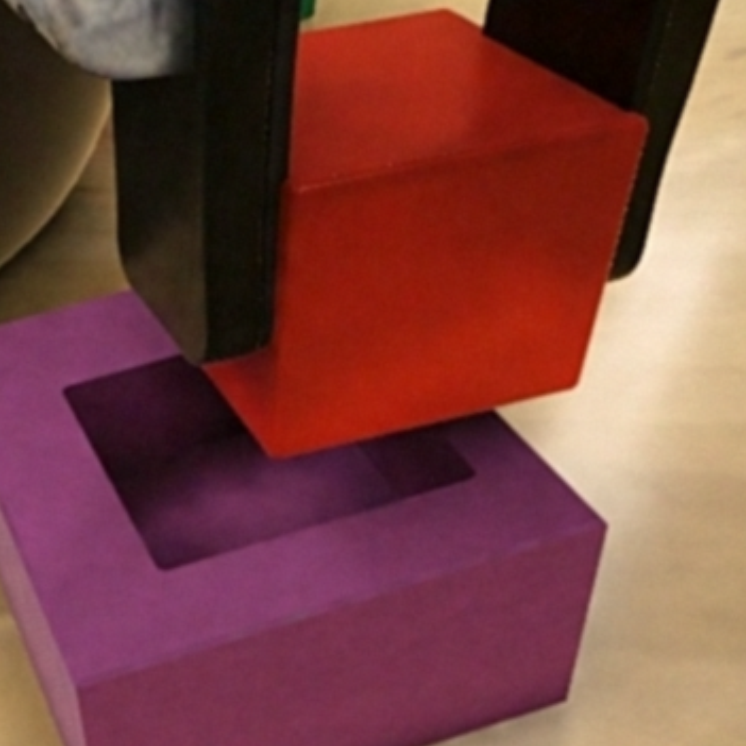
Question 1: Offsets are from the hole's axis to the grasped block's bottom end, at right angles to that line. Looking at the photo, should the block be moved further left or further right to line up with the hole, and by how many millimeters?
Further left, 10 mm
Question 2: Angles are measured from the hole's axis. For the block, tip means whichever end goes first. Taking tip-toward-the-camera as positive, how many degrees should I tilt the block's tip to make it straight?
-3 degrees
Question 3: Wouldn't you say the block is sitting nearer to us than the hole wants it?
No
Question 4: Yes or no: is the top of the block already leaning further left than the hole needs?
no
